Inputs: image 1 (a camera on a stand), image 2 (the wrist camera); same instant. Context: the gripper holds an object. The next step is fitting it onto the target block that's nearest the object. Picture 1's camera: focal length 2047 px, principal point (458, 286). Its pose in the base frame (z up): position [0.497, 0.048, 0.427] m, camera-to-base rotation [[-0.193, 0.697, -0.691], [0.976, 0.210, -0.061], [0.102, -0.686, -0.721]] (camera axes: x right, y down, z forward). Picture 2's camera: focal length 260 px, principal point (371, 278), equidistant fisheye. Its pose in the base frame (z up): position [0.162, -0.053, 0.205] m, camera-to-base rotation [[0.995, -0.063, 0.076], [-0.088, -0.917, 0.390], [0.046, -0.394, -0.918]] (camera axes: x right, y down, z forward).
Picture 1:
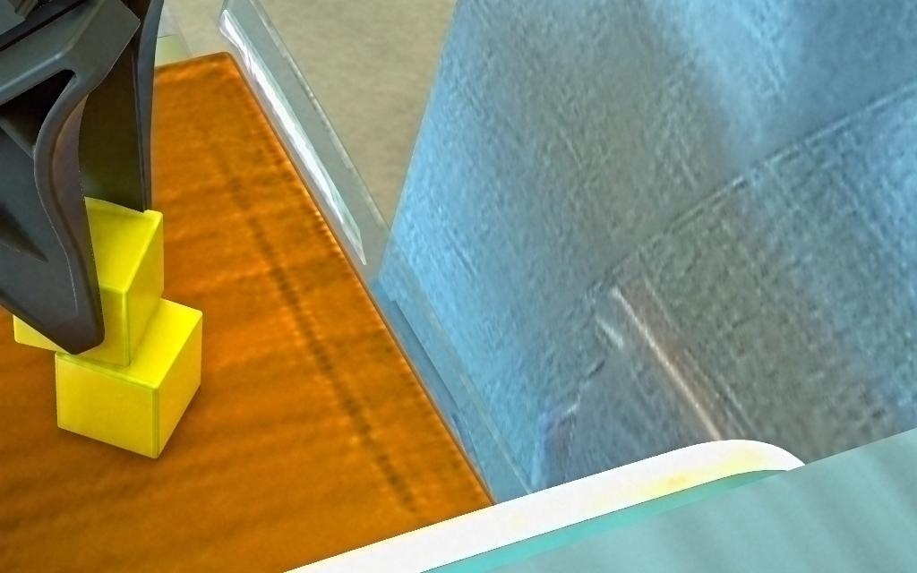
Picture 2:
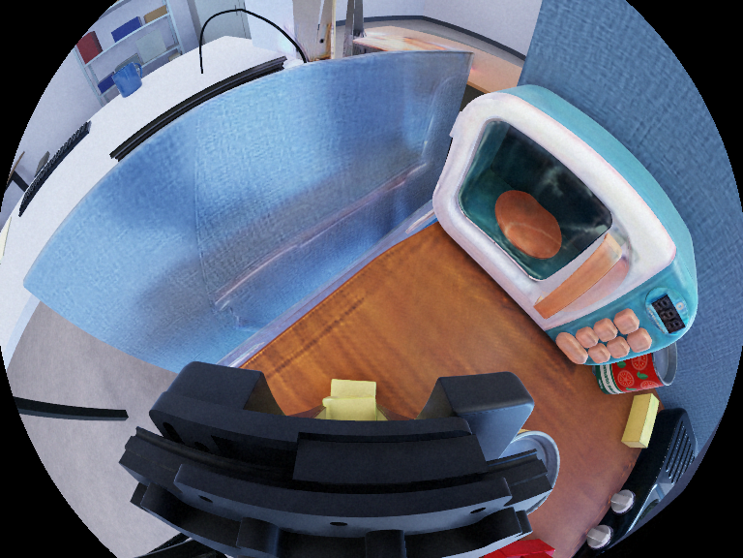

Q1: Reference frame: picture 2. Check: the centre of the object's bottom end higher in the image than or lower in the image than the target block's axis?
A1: Lower
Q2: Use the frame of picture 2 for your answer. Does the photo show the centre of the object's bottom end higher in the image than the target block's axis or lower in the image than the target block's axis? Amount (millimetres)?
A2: Lower, 11.1 mm
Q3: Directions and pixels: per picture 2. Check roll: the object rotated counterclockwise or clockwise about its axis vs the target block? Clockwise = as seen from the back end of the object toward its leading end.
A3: Counterclockwise
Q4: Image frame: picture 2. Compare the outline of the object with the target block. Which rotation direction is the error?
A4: Counterclockwise
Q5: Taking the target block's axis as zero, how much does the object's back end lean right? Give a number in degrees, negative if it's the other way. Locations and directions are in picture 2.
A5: 1
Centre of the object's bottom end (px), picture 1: (90, 315)
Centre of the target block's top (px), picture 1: (129, 332)
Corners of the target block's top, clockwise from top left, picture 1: (103, 277), (204, 310), (157, 389), (52, 354)
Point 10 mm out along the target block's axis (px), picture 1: (129, 305)
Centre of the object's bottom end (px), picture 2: (351, 418)
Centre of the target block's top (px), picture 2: (352, 401)
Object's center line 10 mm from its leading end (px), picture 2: (351, 420)
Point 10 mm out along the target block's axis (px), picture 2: (352, 402)
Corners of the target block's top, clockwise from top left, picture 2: (331, 378), (376, 381), (374, 423), (328, 421)
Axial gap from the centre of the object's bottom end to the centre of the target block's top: 1.0 mm
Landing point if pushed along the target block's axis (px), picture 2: (351, 417)
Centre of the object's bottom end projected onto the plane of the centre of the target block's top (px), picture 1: (90, 318)
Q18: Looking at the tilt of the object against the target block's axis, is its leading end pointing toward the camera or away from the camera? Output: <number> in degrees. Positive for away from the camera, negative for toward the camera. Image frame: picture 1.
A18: 1
